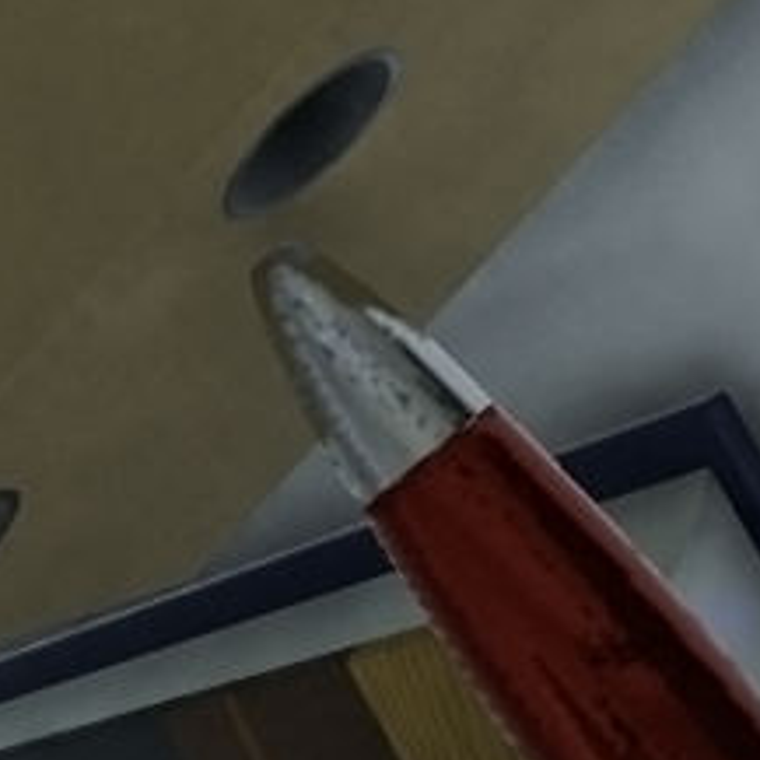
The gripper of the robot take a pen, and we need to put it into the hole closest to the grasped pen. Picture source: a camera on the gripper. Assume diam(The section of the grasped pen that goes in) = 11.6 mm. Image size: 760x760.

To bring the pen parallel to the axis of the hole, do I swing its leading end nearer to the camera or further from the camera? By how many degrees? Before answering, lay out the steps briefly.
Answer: If it were straight, the pen would be seen about 73° from end-on
It's seen about 83° from end-on
Its back end leans 83 - 73 = 10° further from the camera, so its leading end points nearer to the camera
Final answer: further, 10°
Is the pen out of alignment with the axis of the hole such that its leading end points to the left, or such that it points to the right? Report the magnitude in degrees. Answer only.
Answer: right, 5°
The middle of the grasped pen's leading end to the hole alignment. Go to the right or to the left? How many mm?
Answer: right, 6.9 mm
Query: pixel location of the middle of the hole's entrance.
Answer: [314, 134]
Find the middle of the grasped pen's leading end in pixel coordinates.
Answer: [271, 255]
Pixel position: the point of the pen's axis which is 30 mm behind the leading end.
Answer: [591, 664]
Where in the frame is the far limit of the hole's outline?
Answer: [333, 158]
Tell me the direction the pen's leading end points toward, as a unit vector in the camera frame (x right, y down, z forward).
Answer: [-0.62, -0.76, 0.19]
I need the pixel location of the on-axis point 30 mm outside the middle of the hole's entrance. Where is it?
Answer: [663, 502]
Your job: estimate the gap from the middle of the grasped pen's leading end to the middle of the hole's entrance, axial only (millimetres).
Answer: 3.7 mm
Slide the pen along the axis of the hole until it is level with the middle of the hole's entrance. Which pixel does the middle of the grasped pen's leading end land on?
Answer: [231, 212]
